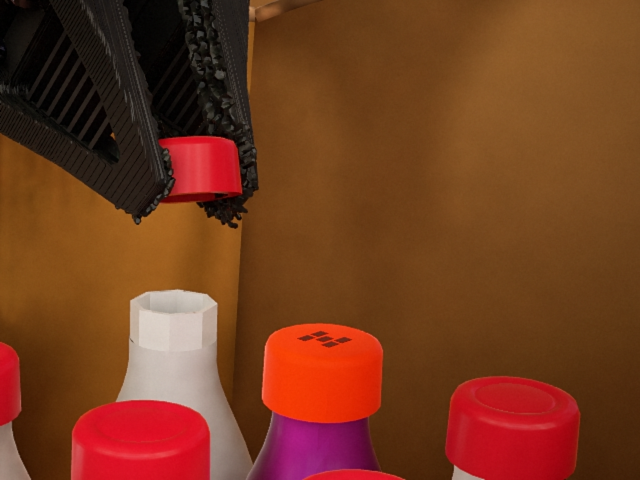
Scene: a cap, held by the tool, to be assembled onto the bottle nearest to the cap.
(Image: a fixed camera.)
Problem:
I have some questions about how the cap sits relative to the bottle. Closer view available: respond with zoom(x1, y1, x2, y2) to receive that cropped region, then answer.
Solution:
zoom(0, 50, 330, 380)
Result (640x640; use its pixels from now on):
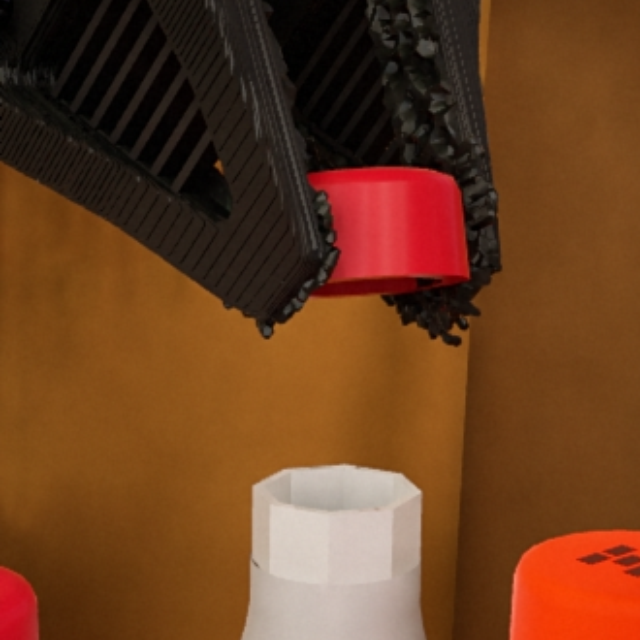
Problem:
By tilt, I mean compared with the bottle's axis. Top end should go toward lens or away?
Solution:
toward
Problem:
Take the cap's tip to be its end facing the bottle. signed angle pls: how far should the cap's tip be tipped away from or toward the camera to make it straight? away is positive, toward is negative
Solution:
+17.7°
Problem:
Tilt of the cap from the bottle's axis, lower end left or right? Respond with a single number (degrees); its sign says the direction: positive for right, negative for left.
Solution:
+5.6
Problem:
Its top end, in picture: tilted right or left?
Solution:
left
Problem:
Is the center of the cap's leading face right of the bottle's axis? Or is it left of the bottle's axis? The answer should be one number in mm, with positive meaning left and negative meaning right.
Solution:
-3.1
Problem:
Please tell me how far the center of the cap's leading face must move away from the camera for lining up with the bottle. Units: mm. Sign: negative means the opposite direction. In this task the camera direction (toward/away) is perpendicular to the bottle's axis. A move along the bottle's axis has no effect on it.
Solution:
+5.5
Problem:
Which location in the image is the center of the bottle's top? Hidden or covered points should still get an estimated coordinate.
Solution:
(337, 488)
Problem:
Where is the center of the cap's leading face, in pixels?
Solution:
(364, 287)
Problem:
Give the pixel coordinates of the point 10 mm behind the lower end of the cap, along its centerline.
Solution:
(358, 215)
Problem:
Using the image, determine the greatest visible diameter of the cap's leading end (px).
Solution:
213 px
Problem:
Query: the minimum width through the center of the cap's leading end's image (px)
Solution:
20 px
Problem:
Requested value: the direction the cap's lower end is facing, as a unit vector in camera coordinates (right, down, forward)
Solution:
[0.08, 1.00, -0.05]
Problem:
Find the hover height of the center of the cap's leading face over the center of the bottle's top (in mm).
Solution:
31.1 mm
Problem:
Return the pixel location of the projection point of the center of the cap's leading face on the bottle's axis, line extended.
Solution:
(342, 278)
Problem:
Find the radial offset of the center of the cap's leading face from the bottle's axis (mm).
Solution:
6.3 mm
